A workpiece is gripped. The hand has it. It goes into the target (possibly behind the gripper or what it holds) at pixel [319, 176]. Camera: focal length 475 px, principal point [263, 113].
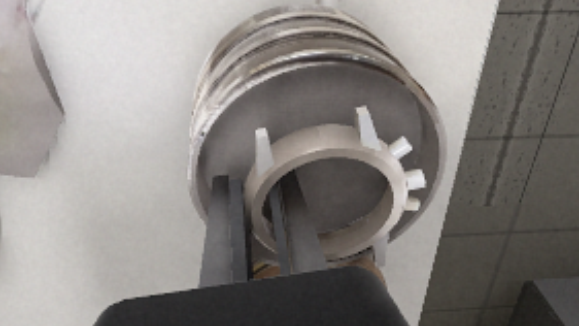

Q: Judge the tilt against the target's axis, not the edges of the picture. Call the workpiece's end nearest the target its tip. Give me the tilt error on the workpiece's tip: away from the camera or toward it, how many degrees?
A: Toward the camera, 3.8°
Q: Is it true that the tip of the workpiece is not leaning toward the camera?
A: No
